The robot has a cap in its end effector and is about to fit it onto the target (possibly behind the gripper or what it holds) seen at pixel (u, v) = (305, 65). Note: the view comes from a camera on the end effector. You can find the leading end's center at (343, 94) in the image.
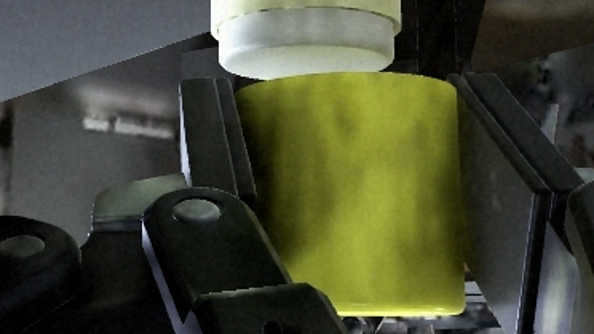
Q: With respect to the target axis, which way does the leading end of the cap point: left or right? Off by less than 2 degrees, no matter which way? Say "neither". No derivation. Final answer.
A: neither
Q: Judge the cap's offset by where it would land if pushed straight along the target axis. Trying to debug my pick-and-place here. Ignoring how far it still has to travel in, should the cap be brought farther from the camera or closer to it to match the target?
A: Farther
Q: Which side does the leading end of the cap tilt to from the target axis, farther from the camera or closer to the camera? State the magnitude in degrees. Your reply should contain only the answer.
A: 0 degrees
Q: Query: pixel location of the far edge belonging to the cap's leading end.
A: (341, 114)
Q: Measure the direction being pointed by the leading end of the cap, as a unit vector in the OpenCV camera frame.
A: [0.01, -0.98, 0.20]
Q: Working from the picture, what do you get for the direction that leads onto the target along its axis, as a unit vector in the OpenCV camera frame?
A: [0.02, -0.98, 0.21]
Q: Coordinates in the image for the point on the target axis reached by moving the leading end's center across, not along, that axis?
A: (306, 100)
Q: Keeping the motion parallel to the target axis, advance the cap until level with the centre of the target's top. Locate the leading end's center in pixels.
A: (342, 58)
